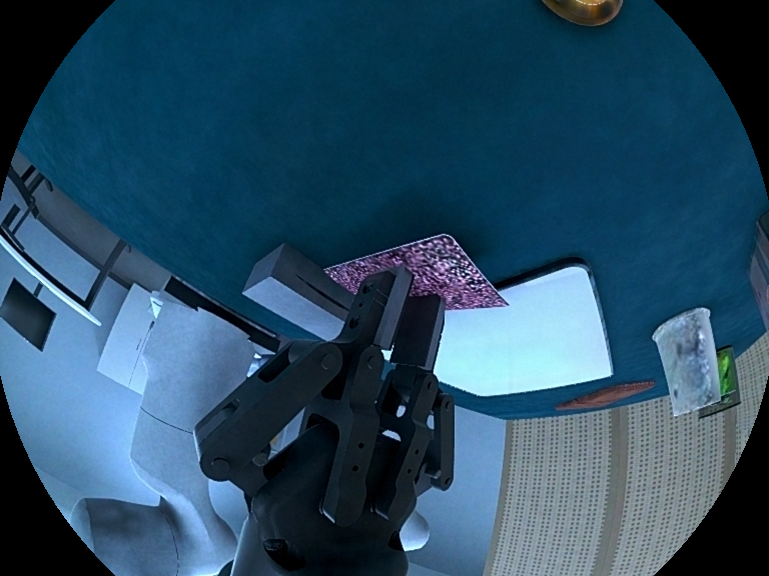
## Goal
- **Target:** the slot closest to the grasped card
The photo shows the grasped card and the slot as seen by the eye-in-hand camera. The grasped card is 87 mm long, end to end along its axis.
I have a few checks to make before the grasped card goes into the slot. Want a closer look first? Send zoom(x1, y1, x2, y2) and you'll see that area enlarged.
zoom(210, 130, 520, 440)
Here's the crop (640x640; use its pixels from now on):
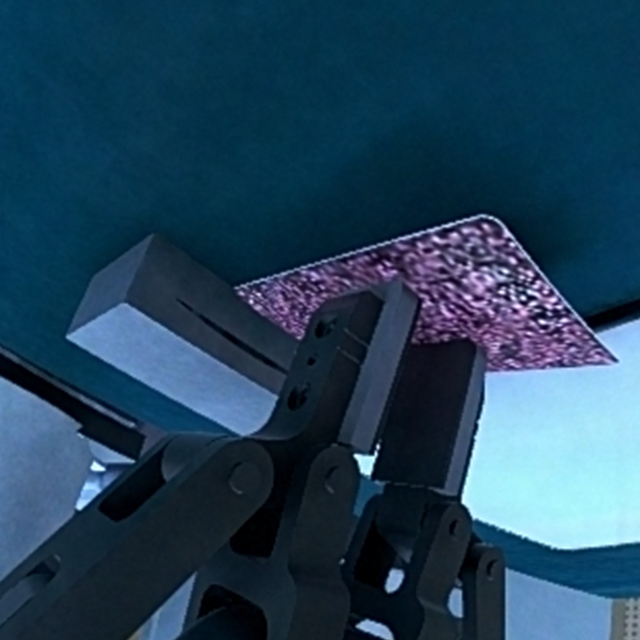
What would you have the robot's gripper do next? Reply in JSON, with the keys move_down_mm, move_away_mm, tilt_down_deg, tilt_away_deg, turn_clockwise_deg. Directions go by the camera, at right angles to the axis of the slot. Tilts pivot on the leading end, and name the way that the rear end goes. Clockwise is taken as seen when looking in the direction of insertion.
{"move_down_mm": -2.5, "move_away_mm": -7.5, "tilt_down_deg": -5, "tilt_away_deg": 11, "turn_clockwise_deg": 0}
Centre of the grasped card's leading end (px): [304, 339]
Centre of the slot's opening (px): [247, 348]
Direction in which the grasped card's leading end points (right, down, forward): [-0.66, 0.10, 0.74]
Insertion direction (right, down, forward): [-0.76, 0.23, 0.60]
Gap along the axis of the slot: 17.9 mm
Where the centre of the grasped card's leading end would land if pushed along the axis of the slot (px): [266, 351]
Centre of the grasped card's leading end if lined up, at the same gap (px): [285, 336]
